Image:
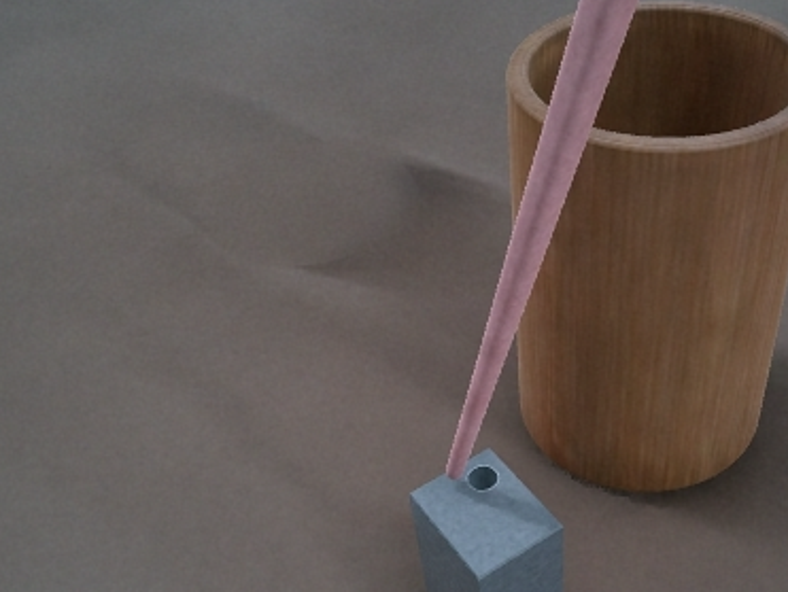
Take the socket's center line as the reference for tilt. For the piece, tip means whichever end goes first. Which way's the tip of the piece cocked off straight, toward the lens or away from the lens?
Away

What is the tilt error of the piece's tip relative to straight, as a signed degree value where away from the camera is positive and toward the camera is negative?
+8°

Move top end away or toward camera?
away

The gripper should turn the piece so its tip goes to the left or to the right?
So the tip goes to the right.

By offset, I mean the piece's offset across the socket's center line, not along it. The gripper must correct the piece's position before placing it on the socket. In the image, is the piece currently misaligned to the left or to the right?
To the left

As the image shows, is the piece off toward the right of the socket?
No
